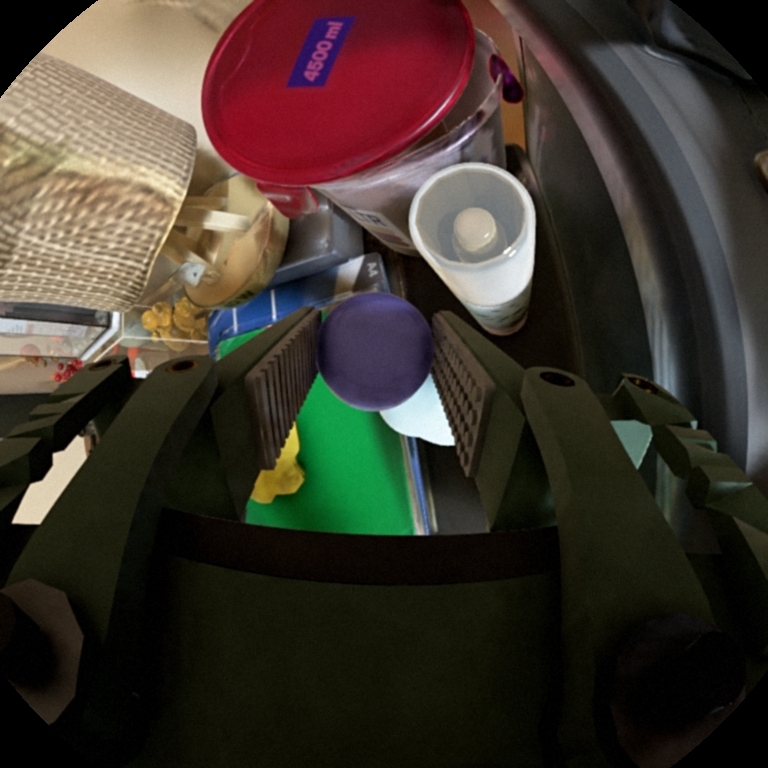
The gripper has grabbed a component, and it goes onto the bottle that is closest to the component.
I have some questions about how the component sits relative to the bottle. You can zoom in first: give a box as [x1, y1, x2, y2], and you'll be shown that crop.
[270, 170, 570, 470]
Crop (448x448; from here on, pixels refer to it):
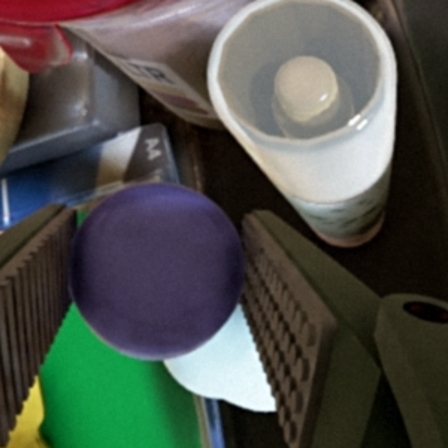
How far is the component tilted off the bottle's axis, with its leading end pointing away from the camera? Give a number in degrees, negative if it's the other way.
26
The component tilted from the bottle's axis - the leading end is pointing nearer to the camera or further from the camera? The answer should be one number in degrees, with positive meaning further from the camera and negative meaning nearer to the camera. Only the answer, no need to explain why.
26
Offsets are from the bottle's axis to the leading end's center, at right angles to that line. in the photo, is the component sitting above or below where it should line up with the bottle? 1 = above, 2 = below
1
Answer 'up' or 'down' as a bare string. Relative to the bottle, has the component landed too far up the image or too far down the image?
up
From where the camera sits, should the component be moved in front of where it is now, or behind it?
in front
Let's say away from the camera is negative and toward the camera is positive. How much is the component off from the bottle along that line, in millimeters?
-9.2 mm
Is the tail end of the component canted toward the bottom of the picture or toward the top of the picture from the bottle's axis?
Up
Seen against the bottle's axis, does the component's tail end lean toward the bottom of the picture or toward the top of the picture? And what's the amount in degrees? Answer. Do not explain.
Up, 12°
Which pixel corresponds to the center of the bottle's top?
[216, 333]
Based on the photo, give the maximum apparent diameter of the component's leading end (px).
163 px
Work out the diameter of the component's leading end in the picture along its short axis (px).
156 px
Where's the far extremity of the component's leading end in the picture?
[74, 274]
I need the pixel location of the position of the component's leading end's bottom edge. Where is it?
[159, 360]
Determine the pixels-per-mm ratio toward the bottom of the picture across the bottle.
3.5
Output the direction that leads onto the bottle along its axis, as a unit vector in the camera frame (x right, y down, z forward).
[0.39, -0.03, 0.92]
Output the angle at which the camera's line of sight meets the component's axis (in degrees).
15°
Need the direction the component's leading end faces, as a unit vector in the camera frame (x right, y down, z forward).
[-0.04, 0.18, 0.98]
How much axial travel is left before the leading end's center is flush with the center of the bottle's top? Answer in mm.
20.6 mm
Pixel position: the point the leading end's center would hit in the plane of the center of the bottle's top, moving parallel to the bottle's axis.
[184, 281]
